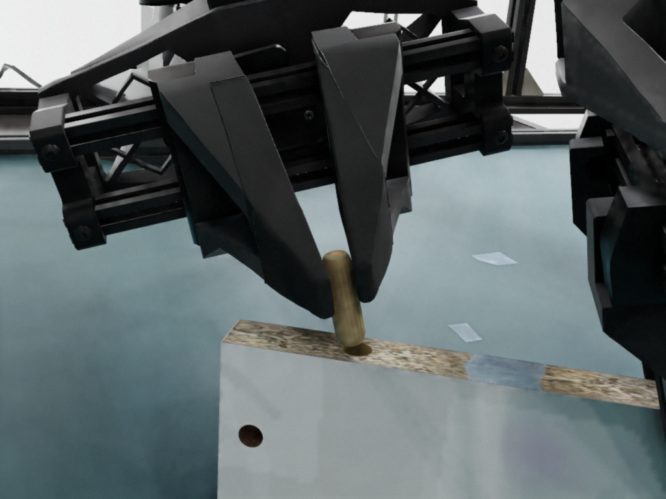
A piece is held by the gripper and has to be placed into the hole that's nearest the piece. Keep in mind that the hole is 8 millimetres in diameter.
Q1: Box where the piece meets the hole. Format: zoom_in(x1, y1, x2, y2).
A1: zoom_in(290, 210, 450, 370)
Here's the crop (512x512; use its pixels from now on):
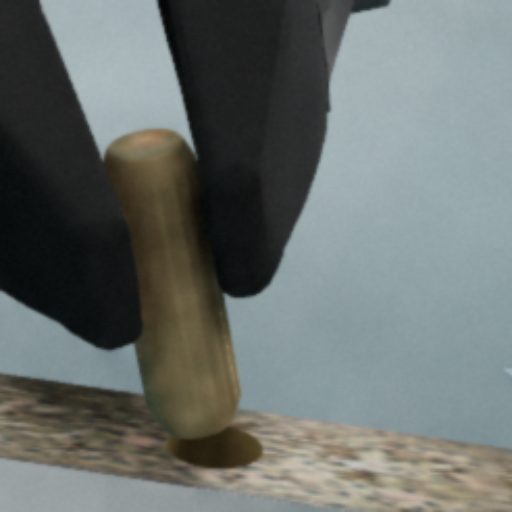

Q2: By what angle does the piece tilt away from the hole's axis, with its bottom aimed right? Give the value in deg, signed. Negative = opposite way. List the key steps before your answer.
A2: Bottom at (199, 421)
20 mm back along its center line: (155, 198)
If it were straight, that would be at (220, 192)
The difference has a component of 64.6 px left
At about 12.77 px/mm, that's 64.6 / 12.77 = 5.1 mm
Its rear end leans asin(5.1 / 20) = 15° that way, so its bottom points right
So: 15

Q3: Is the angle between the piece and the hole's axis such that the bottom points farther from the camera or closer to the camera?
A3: Farther

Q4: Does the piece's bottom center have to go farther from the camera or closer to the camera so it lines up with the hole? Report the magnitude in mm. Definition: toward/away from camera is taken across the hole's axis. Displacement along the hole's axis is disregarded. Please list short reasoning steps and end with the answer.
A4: Bottom at (199, 421), hole at (214, 447)
Gap along the axis ≈ 3.2 mm
Pushed straight in, it lands at (195, 457)
Its miss has a component of 11.5 px closer to the camera
Scale that way ≈ 5.57 px/mm
Offset = 11.5 / 5.57 = 2.1 mm
So: Farther, 2.1 mm
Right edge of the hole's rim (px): (263, 452)
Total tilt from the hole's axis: 15 degrees
